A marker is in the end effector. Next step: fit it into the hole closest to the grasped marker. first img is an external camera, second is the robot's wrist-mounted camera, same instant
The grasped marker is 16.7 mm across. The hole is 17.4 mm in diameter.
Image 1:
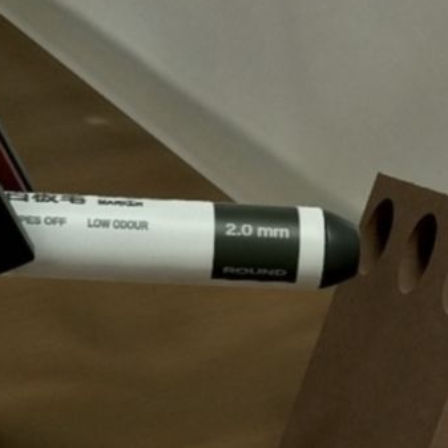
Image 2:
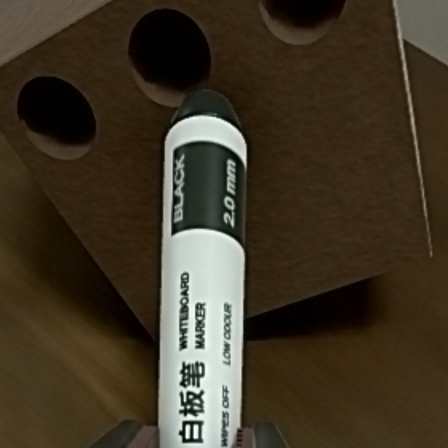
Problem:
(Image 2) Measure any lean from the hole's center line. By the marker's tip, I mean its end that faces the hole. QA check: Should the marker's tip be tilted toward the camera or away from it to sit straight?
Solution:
The tip should be tilted 19° away from the camera.
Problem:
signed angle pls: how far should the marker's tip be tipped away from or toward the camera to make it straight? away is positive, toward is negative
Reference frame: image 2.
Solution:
+19°
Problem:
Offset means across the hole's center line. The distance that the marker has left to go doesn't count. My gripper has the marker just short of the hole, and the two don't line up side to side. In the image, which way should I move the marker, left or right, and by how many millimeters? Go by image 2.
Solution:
Left, 8 mm
